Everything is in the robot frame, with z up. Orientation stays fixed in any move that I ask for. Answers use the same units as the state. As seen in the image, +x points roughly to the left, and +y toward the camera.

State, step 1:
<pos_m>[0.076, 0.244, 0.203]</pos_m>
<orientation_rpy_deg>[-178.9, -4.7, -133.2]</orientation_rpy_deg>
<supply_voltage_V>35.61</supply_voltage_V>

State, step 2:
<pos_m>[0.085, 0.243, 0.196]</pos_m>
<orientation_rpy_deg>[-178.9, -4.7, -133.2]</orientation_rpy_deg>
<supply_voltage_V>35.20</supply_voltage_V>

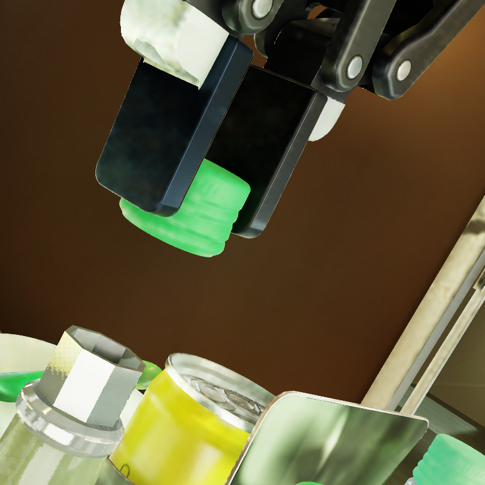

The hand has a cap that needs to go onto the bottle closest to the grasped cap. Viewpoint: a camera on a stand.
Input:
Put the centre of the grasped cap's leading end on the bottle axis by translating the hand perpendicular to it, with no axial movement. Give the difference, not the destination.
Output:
[0.001, 0.011, 0.000]
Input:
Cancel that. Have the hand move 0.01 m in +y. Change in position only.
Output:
[0.000, 0.010, 0.000]
